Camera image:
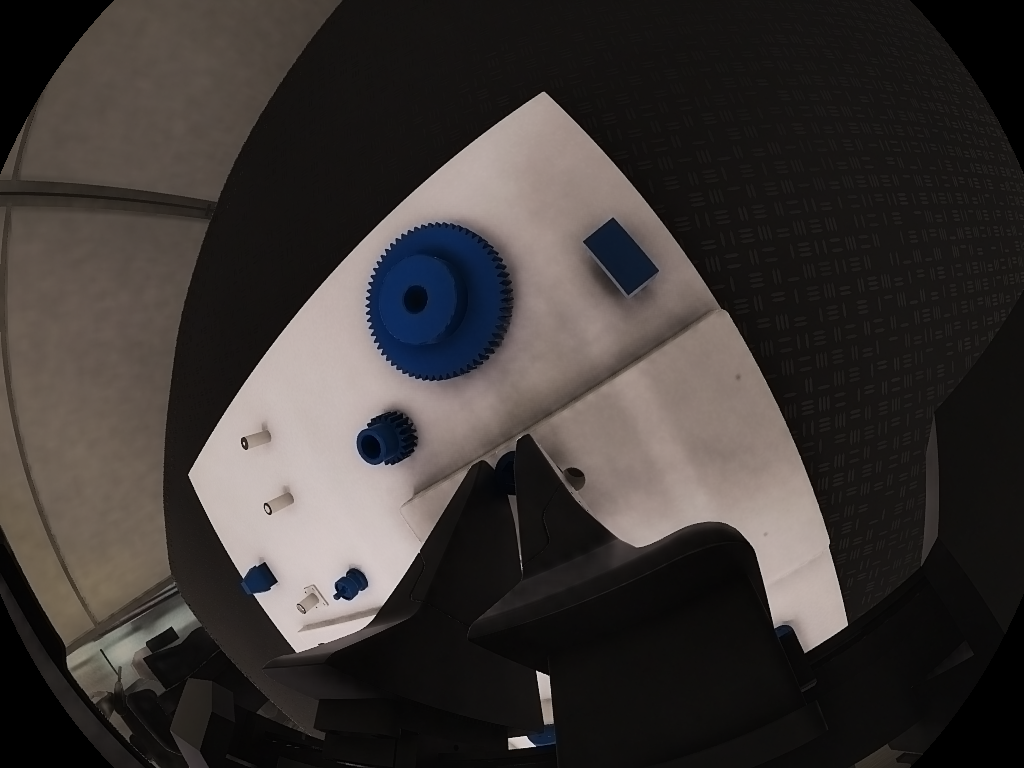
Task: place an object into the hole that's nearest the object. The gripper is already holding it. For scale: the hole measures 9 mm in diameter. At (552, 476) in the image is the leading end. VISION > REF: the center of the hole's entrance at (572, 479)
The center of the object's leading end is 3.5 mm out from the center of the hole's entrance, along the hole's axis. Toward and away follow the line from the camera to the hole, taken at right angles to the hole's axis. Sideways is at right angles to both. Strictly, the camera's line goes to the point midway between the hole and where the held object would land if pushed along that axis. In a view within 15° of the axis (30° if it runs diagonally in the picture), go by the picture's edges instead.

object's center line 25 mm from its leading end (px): (518, 473)
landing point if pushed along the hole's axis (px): (554, 473)
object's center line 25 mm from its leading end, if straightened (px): (535, 507)
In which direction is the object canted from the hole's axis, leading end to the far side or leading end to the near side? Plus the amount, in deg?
far side, 16°
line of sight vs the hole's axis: 23°
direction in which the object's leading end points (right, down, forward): [0.49, 0.25, 0.84]
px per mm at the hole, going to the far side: 2.6
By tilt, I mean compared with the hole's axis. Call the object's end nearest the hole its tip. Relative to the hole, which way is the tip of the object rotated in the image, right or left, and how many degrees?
Right, 21 degrees
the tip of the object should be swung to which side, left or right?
left
